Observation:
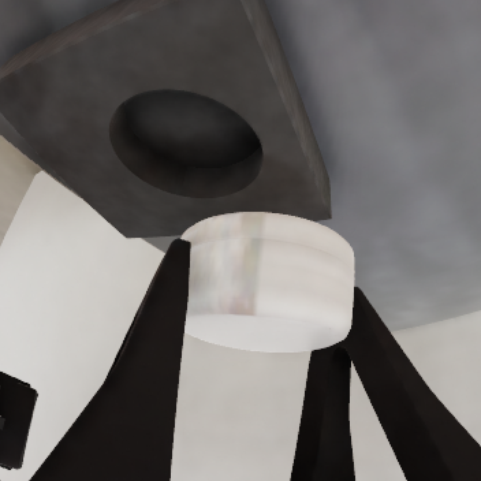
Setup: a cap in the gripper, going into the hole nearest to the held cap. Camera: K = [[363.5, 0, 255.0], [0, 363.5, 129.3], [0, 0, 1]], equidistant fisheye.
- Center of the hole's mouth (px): (183, 152)
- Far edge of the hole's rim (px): (182, 196)
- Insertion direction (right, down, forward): [0.09, -0.70, 0.71]
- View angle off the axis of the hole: 51 degrees
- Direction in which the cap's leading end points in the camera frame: [0.10, -0.70, 0.71]
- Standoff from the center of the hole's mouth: 24.0 mm
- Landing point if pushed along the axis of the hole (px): (272, 178)

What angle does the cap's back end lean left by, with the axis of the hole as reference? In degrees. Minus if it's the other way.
1

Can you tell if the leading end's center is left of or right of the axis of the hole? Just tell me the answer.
Right

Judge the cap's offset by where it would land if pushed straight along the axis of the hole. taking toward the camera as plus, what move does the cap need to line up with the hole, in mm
+4.4 mm

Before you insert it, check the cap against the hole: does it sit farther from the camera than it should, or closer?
Farther

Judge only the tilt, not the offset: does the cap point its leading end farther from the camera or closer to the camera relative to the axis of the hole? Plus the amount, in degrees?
0 degrees
